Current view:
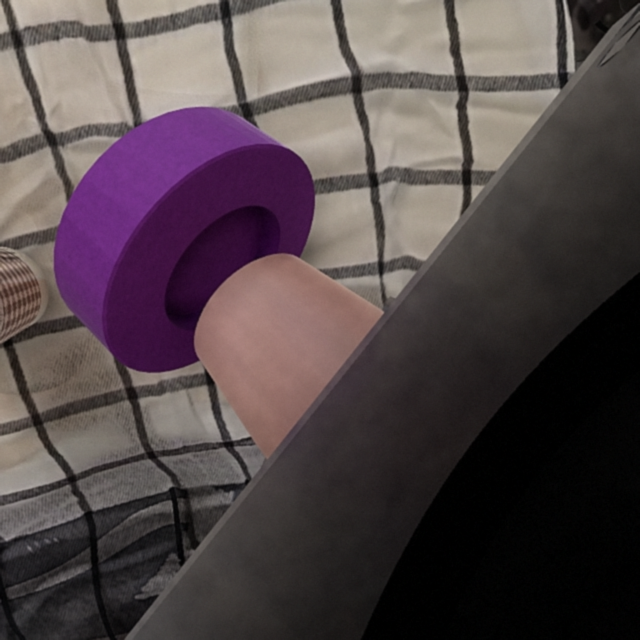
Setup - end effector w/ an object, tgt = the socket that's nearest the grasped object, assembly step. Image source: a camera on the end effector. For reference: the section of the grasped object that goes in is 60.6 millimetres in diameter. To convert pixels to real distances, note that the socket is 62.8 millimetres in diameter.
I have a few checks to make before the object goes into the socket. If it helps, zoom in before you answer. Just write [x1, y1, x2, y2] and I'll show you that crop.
[20, 110, 310, 400]
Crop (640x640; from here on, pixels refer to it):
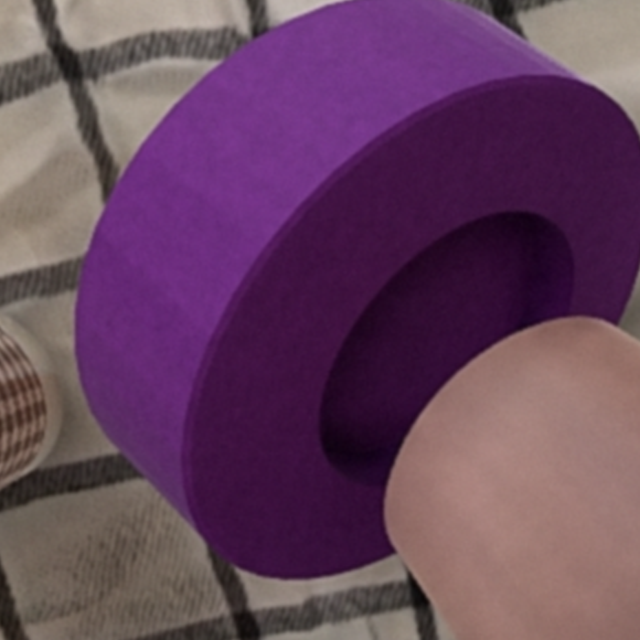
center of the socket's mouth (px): [459, 356]
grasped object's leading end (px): [515, 443]
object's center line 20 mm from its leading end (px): [582, 507]
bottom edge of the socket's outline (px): [350, 481]
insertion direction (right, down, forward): [-0.74, -0.60, 0.31]
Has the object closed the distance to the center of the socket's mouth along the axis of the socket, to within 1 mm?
no
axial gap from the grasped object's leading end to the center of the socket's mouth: 18.5 mm
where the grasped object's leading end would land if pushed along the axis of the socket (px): [449, 387]
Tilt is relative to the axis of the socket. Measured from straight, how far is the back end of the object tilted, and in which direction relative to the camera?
8°, toward the camera
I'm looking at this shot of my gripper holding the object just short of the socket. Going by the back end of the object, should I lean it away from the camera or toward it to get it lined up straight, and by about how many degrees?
Away from the camera, 8°
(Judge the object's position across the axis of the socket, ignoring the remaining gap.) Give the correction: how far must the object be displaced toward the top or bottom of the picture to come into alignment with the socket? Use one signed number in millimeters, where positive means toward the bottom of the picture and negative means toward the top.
-5.8 mm
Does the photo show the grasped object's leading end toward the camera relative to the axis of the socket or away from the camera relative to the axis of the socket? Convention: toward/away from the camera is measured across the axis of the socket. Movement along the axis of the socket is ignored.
away
